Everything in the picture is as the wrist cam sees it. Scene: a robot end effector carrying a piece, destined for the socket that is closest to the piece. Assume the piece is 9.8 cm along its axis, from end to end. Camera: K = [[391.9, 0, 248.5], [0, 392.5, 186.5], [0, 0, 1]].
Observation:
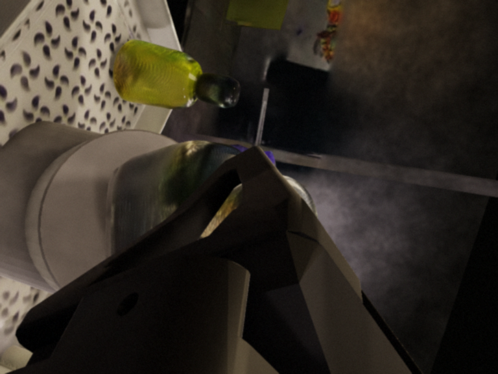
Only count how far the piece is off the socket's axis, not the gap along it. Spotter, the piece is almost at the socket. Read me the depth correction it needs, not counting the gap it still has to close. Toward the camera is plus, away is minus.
-6.2 mm
